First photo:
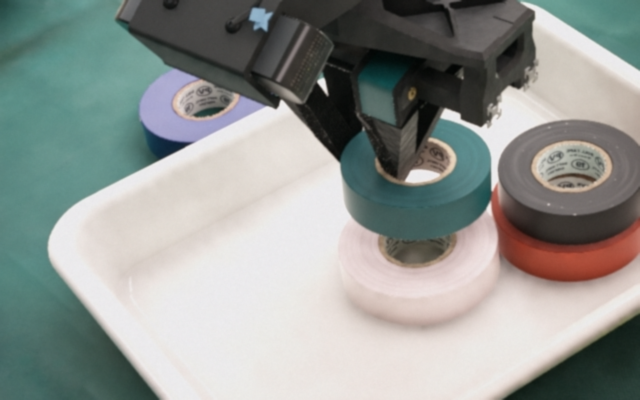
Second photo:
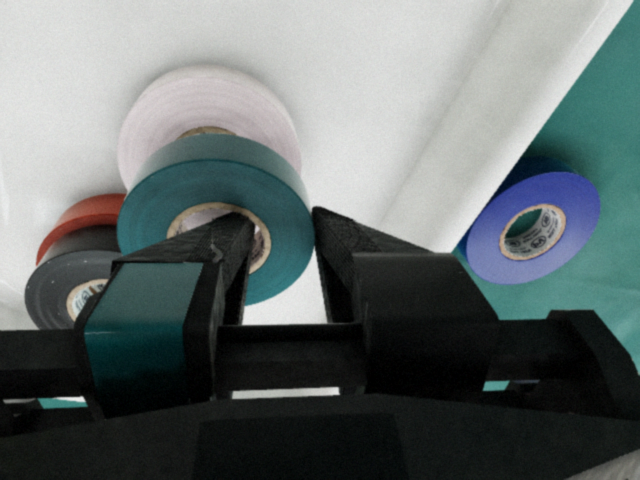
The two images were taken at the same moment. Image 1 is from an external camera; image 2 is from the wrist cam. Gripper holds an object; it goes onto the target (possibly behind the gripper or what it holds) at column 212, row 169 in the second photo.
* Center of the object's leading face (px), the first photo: (417, 192)
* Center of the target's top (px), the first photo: (417, 239)
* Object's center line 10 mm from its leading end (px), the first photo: (416, 175)
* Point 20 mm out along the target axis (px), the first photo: (413, 208)
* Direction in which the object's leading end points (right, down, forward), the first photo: [0.08, 0.78, 0.62]
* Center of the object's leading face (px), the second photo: (223, 214)
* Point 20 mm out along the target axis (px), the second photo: (209, 192)
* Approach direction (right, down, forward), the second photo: [-0.13, -0.58, 0.80]
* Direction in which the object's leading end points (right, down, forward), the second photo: [-0.12, -0.63, 0.76]
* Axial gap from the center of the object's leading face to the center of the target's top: 20 mm
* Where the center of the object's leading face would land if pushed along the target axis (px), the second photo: (225, 189)
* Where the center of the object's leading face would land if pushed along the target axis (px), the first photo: (420, 224)

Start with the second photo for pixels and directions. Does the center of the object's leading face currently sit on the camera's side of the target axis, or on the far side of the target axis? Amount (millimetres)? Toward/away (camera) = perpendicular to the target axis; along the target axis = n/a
9 mm to the far side

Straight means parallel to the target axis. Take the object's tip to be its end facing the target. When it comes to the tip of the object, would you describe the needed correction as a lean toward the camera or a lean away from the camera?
Away

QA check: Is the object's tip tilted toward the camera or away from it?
The tip is tilted 4° toward the camera.
